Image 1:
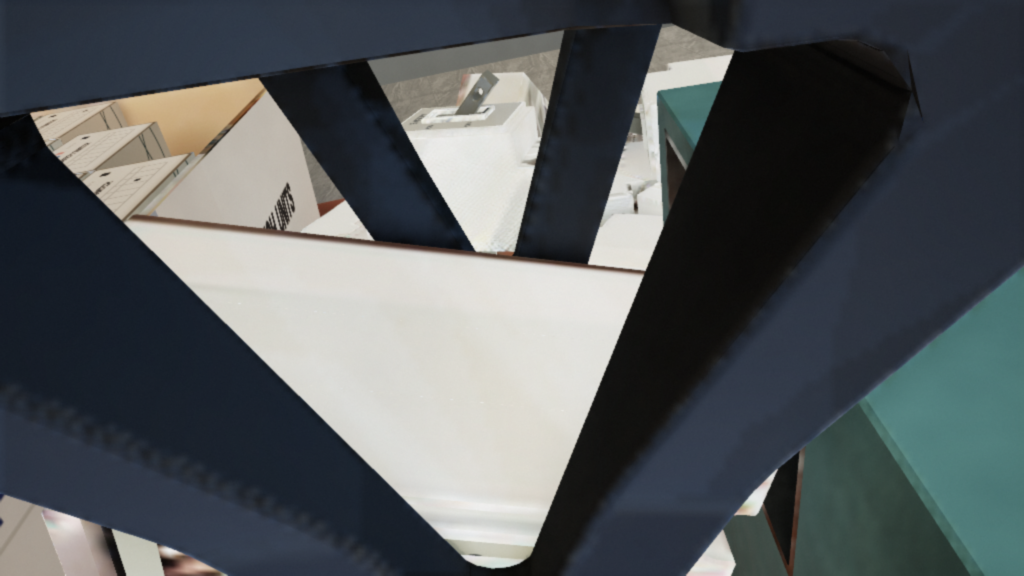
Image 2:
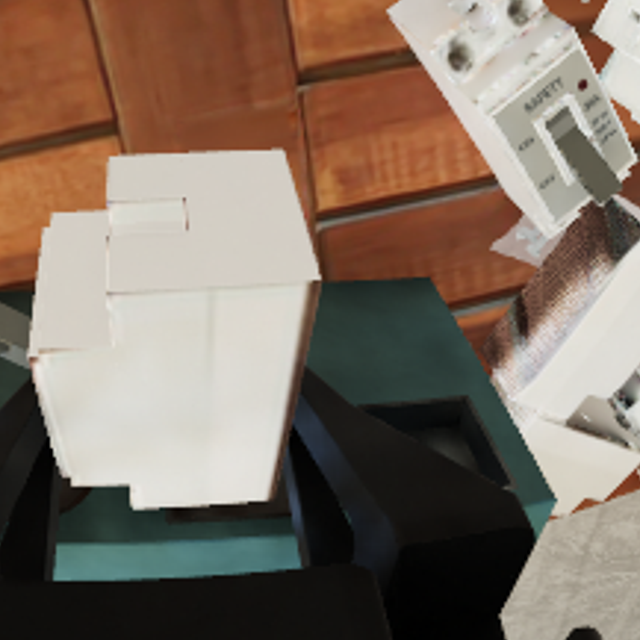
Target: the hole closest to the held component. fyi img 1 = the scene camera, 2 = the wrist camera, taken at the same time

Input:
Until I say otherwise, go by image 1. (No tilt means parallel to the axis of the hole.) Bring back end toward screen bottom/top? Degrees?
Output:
Toward screen bottom, 10°
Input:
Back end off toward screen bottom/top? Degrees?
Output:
Toward screen top, 10°
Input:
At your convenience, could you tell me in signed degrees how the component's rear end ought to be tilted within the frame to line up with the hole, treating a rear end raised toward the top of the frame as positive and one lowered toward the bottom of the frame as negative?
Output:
-10°
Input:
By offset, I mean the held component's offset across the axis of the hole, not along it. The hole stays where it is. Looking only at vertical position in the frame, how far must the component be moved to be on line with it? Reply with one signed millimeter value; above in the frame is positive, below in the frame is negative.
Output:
+5.5 mm
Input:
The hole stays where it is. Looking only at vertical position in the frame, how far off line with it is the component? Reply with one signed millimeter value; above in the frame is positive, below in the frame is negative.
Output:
-5.5 mm
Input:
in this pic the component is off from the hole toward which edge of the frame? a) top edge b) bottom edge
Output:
b
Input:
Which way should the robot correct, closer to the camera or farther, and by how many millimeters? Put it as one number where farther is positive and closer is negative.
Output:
+8.3 mm
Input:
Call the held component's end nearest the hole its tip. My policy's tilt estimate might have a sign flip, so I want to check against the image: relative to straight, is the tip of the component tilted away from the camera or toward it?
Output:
The tip is tilted away from the camera.
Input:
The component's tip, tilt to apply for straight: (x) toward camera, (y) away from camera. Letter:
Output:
x
